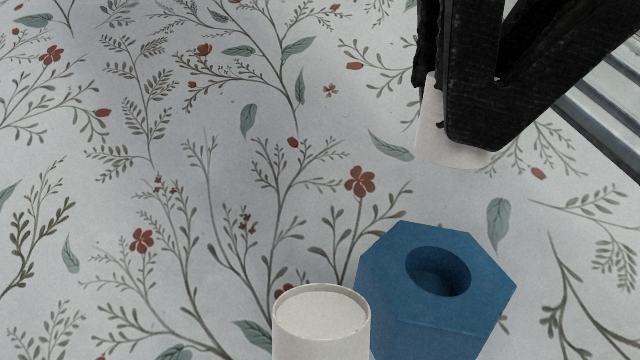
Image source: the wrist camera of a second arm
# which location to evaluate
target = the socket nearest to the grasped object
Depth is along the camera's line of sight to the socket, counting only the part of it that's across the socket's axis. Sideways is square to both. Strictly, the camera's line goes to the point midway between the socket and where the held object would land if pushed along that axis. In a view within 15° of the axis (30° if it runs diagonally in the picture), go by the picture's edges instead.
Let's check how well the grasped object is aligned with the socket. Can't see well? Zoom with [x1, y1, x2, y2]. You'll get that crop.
[280, 110, 530, 360]
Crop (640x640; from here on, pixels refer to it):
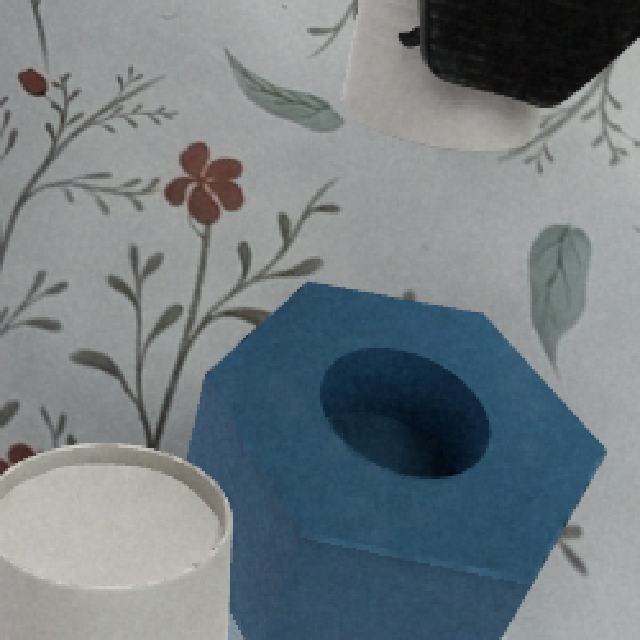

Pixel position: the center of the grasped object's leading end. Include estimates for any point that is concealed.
(436,114)

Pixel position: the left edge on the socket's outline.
(322,376)

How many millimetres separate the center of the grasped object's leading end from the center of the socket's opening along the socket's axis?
38.2 mm

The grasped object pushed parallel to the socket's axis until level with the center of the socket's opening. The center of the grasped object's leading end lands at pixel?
(351,369)

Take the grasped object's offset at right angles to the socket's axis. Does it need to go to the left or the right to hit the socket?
right

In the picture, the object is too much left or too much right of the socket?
Too much left

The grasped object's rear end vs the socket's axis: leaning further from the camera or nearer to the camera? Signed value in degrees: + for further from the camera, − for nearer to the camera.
9

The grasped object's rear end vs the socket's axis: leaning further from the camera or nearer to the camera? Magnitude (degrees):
9° further

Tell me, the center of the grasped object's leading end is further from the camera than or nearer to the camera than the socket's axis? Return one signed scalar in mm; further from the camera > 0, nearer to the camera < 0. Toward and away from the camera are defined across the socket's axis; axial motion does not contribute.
3.2

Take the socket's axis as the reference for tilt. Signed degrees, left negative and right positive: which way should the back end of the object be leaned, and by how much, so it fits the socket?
+6°

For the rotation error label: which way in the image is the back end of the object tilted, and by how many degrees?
Left, 6°
